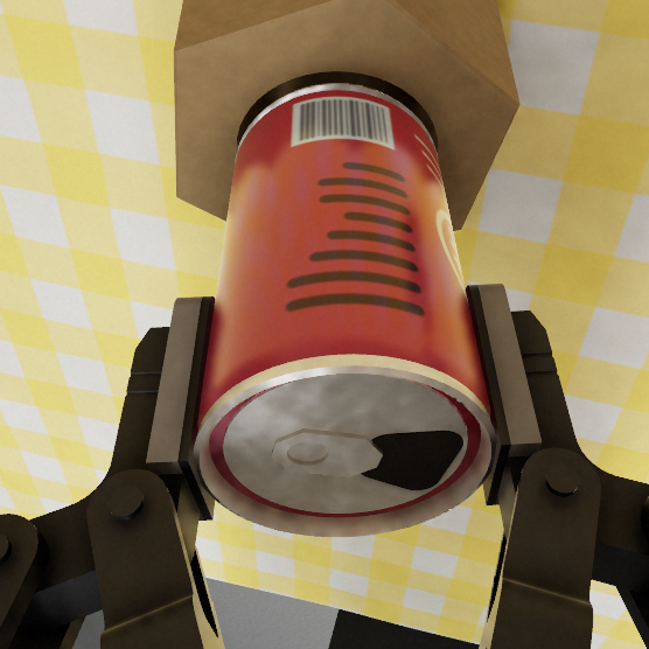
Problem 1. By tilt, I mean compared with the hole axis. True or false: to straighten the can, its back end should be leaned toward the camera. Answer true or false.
false
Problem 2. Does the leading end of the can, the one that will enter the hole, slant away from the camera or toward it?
away
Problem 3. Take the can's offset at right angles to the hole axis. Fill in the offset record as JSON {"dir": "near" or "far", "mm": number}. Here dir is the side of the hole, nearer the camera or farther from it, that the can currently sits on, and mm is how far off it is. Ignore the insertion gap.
{"dir": "near", "mm": 3.5}
